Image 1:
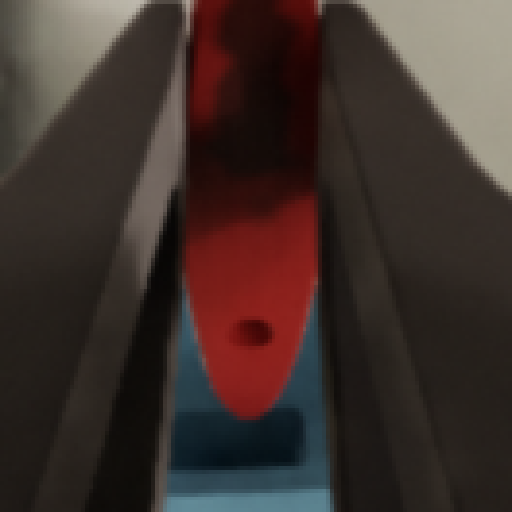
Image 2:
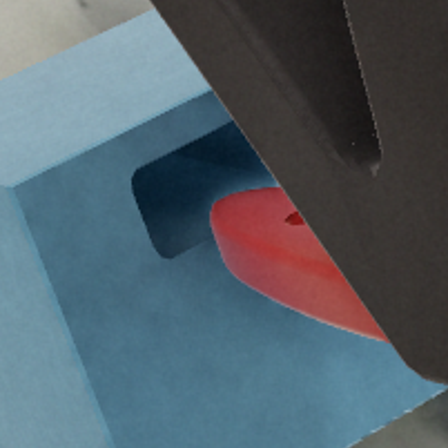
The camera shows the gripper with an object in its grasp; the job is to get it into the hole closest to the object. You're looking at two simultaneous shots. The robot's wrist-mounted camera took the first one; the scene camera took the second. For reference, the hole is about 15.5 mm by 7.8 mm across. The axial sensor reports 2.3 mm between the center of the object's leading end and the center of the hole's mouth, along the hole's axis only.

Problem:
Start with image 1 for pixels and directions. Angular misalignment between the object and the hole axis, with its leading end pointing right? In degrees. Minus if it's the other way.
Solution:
1
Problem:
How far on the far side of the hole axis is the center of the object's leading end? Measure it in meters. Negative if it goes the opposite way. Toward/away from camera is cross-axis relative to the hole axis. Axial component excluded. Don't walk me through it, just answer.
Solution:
0.003
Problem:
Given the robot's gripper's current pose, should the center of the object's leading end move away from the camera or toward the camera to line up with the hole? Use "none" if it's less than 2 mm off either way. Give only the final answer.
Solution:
Toward
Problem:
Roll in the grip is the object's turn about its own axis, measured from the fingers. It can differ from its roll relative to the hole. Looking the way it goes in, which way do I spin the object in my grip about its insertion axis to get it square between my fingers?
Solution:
Clockwise
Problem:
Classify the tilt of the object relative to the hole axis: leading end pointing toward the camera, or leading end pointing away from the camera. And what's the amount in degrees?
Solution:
Away, 1°
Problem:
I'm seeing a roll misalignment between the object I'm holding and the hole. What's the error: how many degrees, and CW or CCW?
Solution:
2° CW
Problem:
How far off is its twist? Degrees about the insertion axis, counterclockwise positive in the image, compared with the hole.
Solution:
-2
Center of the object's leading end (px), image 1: [247, 403]
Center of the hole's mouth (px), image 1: [229, 439]
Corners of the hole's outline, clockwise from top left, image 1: [150, 411], [302, 406], [310, 465], [153, 471]
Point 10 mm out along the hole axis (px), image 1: [232, 379]
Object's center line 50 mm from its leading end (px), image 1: [253, 23]
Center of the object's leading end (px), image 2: [230, 225]
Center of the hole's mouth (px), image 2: [225, 177]
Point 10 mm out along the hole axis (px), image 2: [285, 191]
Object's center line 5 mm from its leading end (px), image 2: [261, 231]
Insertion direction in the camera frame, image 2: [-0.44, -0.01, 0.90]
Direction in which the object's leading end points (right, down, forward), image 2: [-0.45, 0.02, 0.89]
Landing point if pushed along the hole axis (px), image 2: [217, 221]
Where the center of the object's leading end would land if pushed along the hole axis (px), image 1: [246, 416]
